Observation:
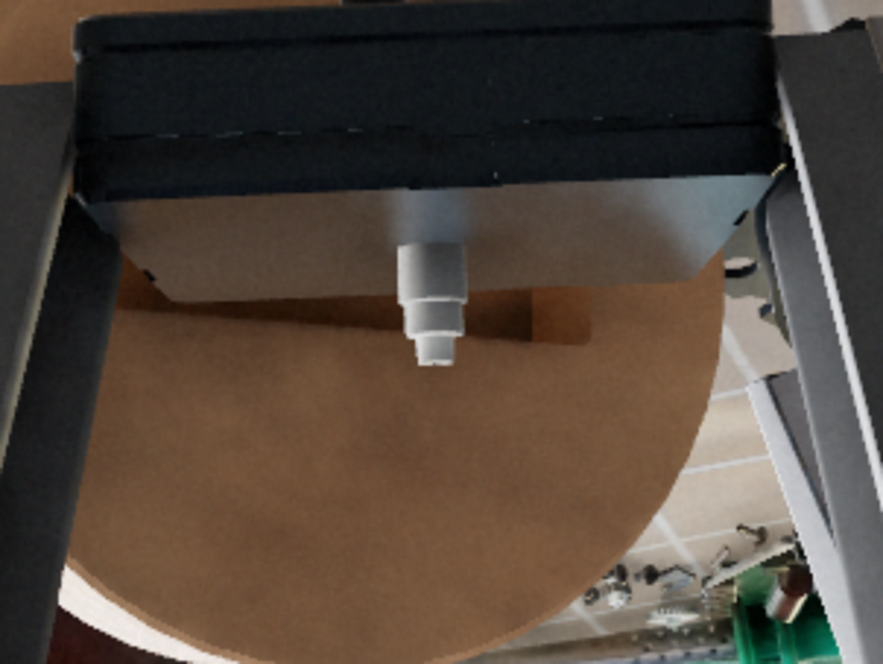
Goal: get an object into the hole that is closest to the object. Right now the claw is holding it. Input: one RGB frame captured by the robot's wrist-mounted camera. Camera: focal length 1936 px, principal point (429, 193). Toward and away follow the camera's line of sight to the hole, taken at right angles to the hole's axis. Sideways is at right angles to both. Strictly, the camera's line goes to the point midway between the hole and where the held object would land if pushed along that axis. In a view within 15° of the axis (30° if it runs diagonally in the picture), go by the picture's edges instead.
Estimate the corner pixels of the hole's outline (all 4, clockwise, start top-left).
(103, 147), (592, 199), (591, 347), (92, 307)

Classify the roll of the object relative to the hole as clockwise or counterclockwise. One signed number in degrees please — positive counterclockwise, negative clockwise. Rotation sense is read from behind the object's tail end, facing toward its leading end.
4.2

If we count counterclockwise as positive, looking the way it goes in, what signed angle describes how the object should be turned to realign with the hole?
-4.2°

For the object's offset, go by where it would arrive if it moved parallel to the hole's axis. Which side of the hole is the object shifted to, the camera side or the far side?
The far side, 2.3 mm.

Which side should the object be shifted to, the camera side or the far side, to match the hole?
The camera side, 2.3 mm.

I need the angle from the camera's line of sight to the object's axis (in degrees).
10.6°

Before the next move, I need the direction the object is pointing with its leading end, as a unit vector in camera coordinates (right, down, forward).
[0.00, 0.20, 0.98]

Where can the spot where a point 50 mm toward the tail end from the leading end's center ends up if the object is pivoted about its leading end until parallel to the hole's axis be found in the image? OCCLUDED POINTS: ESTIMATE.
(630, 111)

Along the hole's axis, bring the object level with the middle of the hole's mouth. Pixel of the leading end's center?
(378, 252)

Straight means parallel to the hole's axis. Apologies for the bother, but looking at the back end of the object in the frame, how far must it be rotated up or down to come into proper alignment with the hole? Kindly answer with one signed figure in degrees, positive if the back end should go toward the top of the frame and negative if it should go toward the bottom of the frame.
-9.5°

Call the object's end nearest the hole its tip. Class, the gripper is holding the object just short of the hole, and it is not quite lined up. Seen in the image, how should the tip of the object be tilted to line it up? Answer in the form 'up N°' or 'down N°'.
up 9.5°

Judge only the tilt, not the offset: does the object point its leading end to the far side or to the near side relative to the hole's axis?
Far side

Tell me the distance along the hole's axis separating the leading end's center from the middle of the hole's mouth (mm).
17.6 mm

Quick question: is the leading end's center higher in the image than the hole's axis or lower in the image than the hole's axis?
Lower

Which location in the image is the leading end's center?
(429, 223)
